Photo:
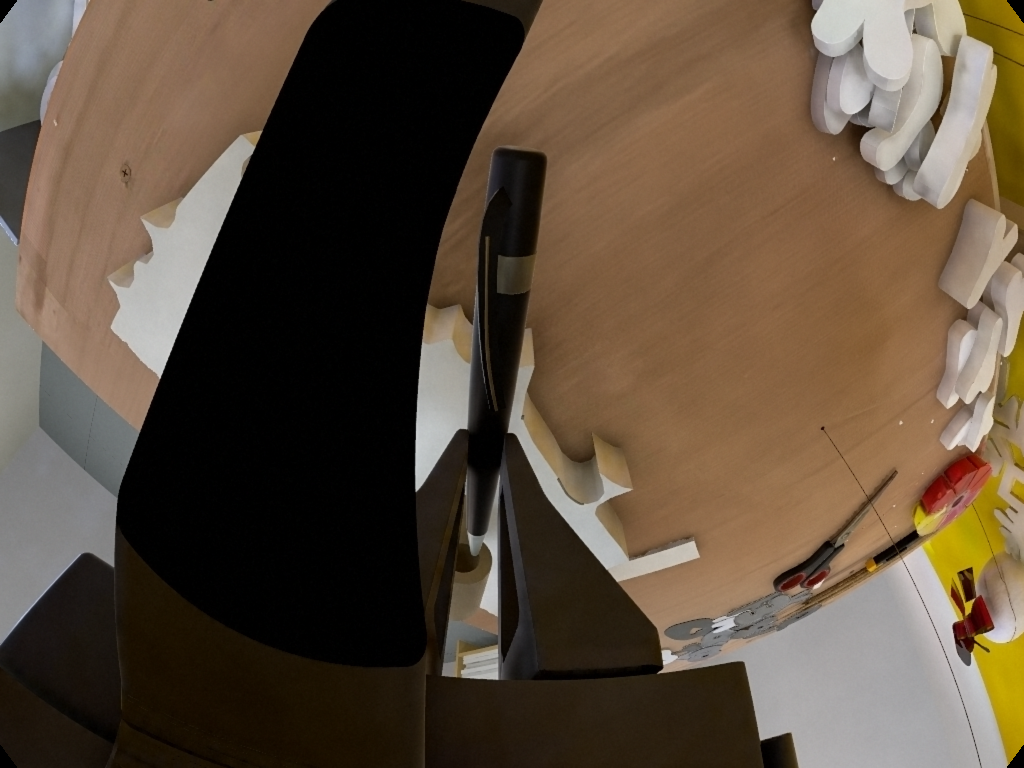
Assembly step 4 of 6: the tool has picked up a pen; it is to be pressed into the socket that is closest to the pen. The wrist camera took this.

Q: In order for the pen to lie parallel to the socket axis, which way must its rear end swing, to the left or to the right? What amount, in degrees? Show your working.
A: Leading end at [474, 554]
50 mm back along its center line: [482, 476]
If it were straight, that would be at [492, 475]
The difference has a component of 9.4 px to the left
At about 3.12 px/mm, that's 9.4 / 3.12 = 3.0 mm
Its rear end leans asin(3.0 / 50) = 3° that way, so its leading end points to the right
So: Right, 3°
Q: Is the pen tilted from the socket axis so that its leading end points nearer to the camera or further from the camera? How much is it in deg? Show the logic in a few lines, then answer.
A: If it were straight, the pen would be seen about 31° from end-on
It's seen about 30° from end-on
Its rear end leans 31 - 30 = 1° nearer to the camera, so its leading end points further from the camera
So: Further, 1°
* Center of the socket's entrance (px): [462, 557]
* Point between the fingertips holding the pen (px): [485, 445]
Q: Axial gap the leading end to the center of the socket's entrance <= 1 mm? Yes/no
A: Yes
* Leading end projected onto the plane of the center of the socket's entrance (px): [474, 554]
